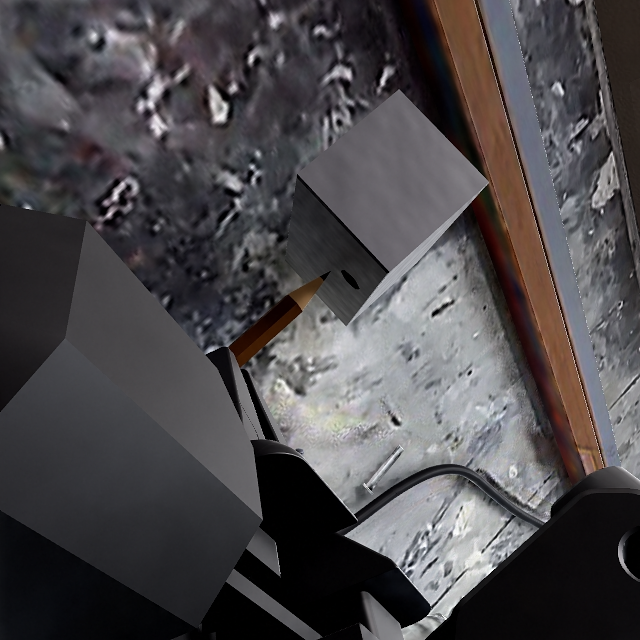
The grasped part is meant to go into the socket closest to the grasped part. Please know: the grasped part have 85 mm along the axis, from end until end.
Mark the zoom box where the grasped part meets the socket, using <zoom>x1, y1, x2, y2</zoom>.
<zoom>250, 200, 390, 340</zoom>
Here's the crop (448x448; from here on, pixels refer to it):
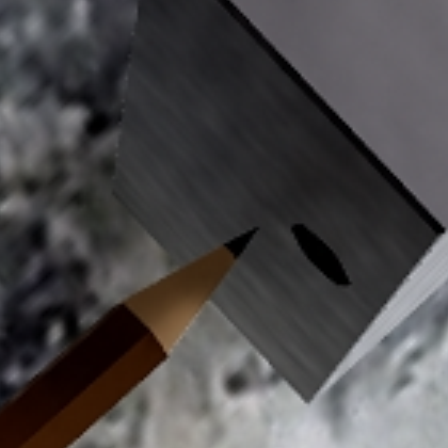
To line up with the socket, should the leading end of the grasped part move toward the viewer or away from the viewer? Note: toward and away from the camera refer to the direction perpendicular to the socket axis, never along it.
toward
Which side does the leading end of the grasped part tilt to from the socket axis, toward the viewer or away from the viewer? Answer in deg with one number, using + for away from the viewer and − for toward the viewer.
0
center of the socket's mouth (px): (320, 255)
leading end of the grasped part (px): (260, 225)
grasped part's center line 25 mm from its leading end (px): (61, 402)
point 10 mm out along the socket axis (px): (241, 325)
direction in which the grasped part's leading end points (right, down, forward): [0.73, -0.66, 0.19]
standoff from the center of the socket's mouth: 1.7 mm
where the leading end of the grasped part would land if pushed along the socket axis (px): (273, 214)
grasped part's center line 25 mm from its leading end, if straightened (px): (60, 401)
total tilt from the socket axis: 0°
